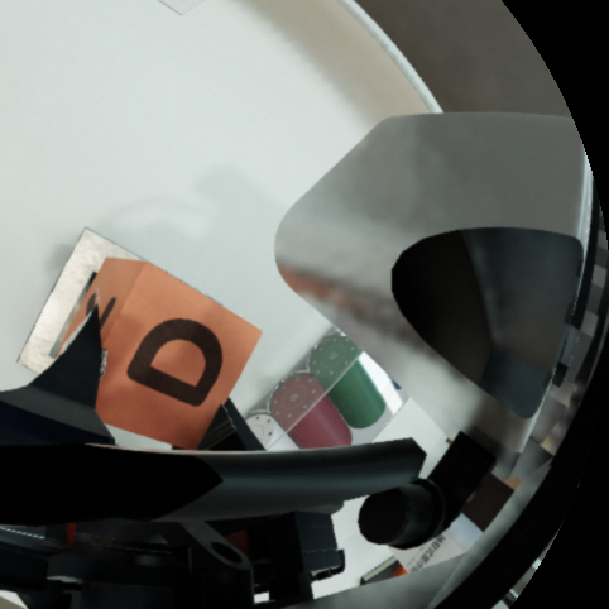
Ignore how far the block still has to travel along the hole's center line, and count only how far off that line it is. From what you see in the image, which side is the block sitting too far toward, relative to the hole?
The right

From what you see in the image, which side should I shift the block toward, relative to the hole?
The left

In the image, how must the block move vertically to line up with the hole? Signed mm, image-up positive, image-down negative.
-9.0 mm

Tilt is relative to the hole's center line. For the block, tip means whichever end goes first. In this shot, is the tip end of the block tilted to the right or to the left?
It's tilted to the left.

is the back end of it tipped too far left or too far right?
right

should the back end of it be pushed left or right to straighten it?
left
